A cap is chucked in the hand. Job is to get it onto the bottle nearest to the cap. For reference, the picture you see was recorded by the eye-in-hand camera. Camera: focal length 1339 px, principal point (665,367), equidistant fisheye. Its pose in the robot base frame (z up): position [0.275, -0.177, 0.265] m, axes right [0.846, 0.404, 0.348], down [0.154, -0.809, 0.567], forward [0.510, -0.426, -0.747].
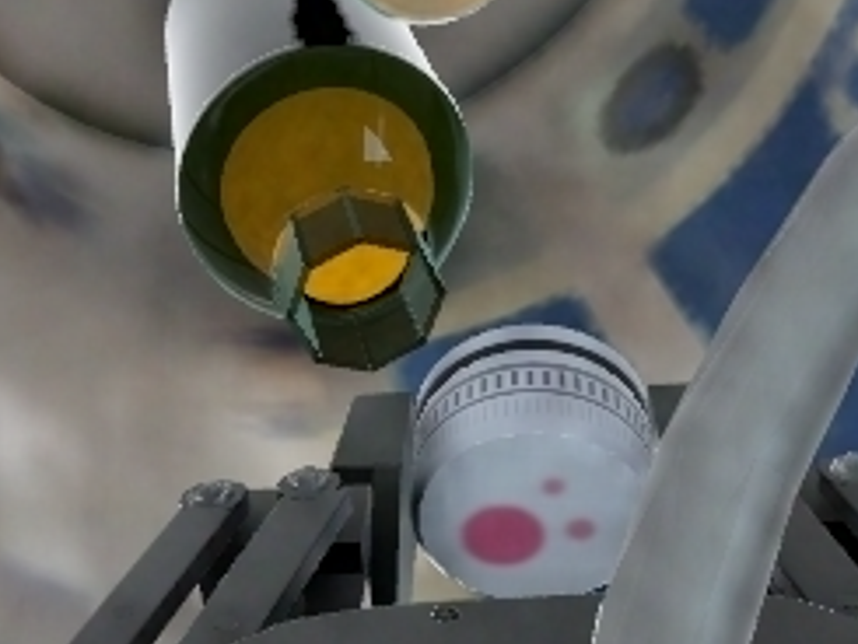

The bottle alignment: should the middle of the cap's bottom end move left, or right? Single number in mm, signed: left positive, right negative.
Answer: 15.0

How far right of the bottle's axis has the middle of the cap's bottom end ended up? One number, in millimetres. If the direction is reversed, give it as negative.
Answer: 15.0

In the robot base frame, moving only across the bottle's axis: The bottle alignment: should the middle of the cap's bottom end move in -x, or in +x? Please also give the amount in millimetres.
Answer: -x, 13.0 mm

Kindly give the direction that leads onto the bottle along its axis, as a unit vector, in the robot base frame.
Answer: [0.00, 0.00, -1.00]

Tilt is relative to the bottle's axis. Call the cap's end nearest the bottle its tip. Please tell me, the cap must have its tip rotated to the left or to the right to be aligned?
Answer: To the left.

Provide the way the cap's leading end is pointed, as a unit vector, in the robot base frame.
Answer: [0.23, 0.11, -0.97]

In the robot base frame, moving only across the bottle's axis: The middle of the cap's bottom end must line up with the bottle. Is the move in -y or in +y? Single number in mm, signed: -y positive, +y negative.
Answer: 7.8
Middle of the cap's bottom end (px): (532,419)
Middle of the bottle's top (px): (367,306)
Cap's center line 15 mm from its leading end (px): (534,501)
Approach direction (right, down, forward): [-0.35, -0.57, 0.75]
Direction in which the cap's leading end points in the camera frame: [-0.09, -0.60, 0.79]
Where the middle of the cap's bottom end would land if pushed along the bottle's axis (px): (467,276)
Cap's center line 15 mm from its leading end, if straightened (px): (567,496)
